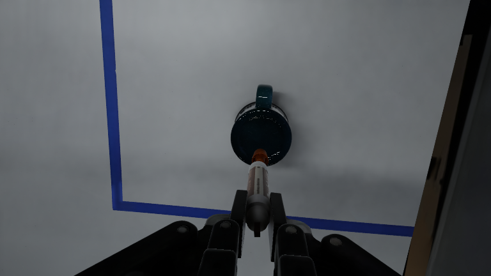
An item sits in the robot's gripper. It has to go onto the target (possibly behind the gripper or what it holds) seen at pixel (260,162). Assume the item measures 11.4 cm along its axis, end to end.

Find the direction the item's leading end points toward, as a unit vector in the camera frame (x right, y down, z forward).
[0.06, -0.16, 0.99]
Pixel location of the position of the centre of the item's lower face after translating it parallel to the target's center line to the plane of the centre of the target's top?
(258, 162)
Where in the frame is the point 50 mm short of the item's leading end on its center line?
(258, 189)
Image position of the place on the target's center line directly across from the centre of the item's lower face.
(260, 170)
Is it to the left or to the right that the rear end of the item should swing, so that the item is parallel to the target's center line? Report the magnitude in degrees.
left, 0.2°
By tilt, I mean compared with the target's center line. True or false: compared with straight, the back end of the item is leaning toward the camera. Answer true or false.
true
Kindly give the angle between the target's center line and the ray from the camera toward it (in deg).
19.0°
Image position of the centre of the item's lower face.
(258, 170)
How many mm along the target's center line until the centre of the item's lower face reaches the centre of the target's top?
Can't tell exactly at this size: probably 5 to 32 mm. A closer look would help.
